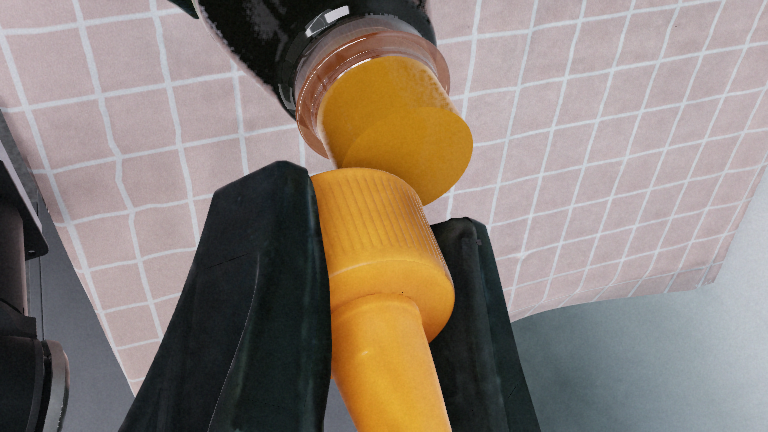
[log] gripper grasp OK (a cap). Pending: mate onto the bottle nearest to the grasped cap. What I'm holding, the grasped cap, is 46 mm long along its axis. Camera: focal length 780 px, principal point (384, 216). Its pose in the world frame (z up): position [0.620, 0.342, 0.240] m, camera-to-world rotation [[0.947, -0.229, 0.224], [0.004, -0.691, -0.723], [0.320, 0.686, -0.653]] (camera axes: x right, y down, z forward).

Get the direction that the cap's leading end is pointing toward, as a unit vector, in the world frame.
[0.03, -0.01, -1.00]
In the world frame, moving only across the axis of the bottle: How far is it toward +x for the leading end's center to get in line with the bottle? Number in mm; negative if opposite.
+16.2
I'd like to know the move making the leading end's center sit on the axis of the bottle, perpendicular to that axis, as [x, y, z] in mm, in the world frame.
[16.2, 4.8, 0.0]
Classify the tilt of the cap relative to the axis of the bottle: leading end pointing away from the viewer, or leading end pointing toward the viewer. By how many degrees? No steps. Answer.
Away, 1°
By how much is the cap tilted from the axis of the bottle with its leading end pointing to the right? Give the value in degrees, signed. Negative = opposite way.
+2
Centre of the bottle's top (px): (408, 164)
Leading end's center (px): (335, 235)
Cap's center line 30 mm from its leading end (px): (386, 379)
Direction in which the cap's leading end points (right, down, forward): [-0.29, -0.69, 0.66]
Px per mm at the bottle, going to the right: 5.6
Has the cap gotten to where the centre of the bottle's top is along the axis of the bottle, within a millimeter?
No
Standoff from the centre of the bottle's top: 8.2 mm
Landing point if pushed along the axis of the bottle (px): (322, 203)
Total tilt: 2°
